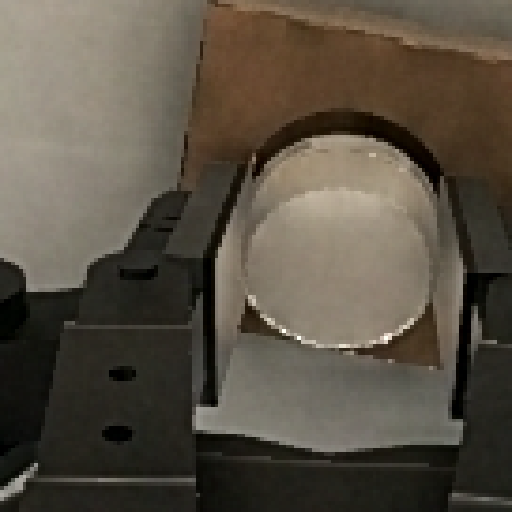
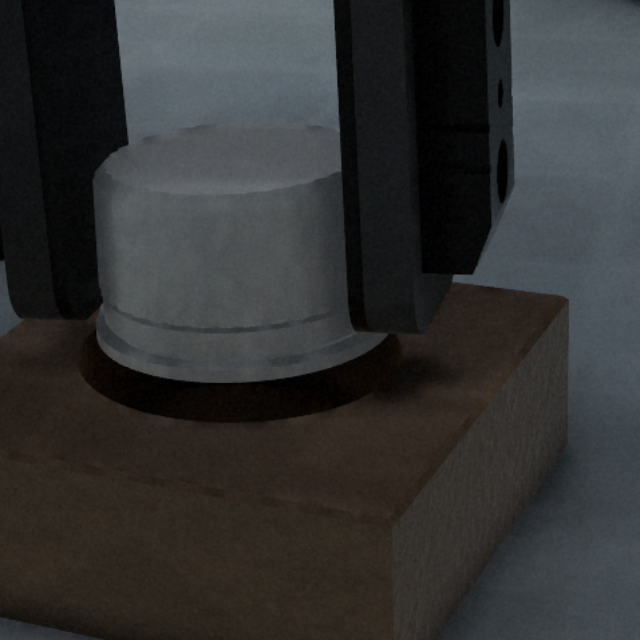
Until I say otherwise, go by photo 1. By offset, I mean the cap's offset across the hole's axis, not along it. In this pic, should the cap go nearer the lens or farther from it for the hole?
Nearer

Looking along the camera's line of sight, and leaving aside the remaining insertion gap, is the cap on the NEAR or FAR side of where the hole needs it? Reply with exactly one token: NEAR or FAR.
FAR

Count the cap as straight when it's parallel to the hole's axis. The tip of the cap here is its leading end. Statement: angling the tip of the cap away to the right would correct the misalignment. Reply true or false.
true

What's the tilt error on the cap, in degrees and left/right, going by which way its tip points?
2° left
